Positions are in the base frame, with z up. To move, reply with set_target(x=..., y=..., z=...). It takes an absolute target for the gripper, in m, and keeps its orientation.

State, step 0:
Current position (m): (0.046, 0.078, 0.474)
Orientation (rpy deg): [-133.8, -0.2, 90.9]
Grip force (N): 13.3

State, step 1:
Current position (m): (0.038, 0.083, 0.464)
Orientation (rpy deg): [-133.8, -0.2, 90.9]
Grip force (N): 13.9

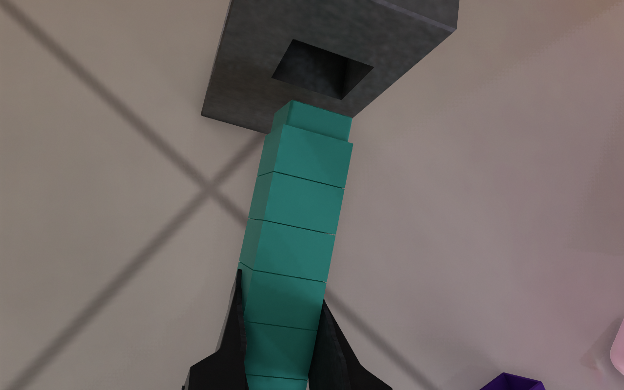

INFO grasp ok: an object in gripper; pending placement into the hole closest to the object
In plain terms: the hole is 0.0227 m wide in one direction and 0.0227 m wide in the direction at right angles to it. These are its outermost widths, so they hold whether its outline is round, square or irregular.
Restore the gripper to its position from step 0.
set_target(x=0.046, y=0.078, z=0.474)
